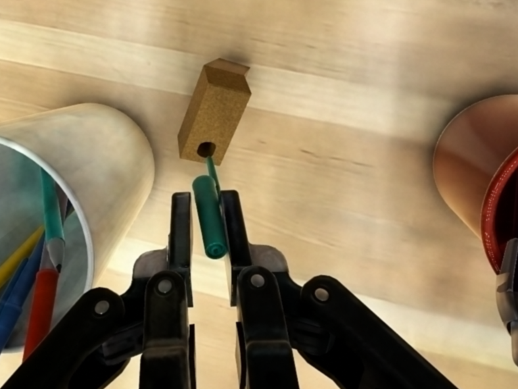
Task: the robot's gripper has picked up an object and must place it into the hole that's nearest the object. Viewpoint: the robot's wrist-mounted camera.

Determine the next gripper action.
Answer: Swing the object's tail end 7° away from the camera, pivoting on its leading end. Shift the object 3.8 mm away from the camera. Then push it straight in.

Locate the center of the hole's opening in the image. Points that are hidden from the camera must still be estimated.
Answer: (206, 149)

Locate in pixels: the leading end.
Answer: (208, 158)

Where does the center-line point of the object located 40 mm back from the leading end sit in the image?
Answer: (220, 213)

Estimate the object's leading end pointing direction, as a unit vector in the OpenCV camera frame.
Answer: [-0.09, -0.41, 0.91]

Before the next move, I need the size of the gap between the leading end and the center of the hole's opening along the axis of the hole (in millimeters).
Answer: 11.7 mm

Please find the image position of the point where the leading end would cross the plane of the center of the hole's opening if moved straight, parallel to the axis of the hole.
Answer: (205, 143)

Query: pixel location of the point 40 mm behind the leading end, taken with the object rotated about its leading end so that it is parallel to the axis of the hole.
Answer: (221, 222)

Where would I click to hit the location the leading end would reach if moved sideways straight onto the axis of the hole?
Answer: (209, 164)

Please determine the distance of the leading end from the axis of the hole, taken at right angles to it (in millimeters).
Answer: 3.8 mm
